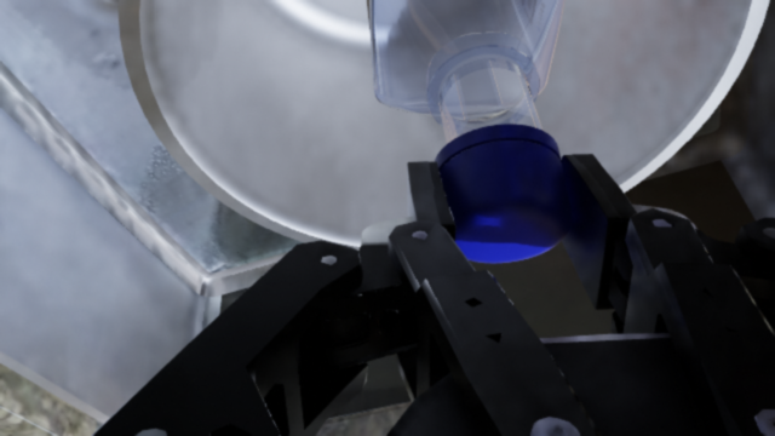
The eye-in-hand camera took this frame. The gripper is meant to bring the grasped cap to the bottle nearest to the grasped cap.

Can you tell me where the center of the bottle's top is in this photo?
x=496, y=142

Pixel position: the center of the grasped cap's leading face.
x=495, y=162

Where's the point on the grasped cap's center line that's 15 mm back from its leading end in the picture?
x=504, y=213

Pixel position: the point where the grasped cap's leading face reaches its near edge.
x=485, y=126

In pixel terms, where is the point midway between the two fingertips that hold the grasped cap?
x=497, y=190

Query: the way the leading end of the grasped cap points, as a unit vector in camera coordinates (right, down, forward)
[-0.06, -0.86, 0.50]

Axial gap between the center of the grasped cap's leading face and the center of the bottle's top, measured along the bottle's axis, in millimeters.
9.6 mm

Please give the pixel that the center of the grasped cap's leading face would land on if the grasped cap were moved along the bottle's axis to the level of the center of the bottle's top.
x=488, y=136

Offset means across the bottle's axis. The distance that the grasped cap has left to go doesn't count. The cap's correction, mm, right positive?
1.5 mm

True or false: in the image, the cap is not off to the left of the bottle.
False

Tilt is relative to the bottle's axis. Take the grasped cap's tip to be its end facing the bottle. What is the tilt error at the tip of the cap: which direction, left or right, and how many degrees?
Right, 4°

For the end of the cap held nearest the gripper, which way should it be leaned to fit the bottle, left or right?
right

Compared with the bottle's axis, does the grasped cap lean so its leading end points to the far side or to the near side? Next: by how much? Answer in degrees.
near side, 9 deg

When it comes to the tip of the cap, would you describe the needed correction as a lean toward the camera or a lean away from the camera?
Away

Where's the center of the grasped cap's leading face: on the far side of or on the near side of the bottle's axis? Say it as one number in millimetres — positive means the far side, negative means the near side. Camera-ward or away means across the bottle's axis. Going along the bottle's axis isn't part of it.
-3.0

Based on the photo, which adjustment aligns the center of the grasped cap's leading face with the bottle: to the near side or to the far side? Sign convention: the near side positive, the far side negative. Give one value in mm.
-3.0
